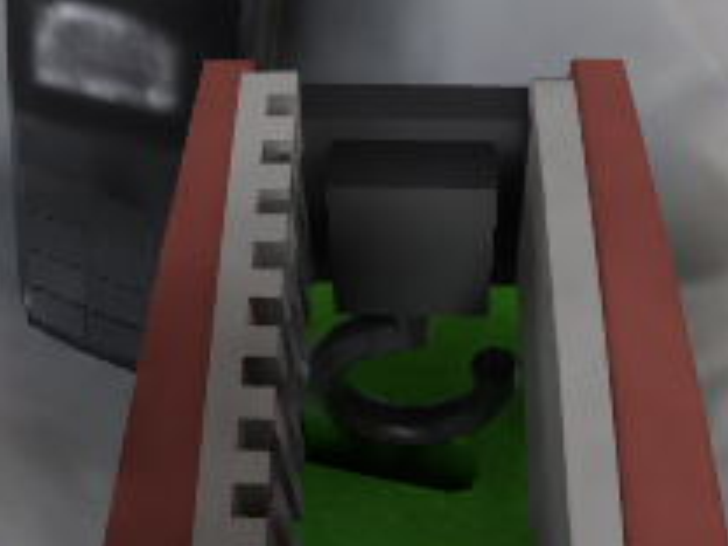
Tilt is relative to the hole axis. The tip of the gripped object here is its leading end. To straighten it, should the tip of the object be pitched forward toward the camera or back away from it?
The tip should be pitched forward toward the camera.
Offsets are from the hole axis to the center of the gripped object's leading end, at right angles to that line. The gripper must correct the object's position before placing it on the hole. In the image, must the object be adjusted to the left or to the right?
To the left
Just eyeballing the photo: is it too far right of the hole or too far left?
It's too far right.
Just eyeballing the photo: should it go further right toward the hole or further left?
It should go further left.
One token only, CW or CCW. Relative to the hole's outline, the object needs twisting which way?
CW
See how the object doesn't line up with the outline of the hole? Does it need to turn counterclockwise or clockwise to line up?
clockwise
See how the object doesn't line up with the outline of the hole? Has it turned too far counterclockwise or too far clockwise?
counterclockwise
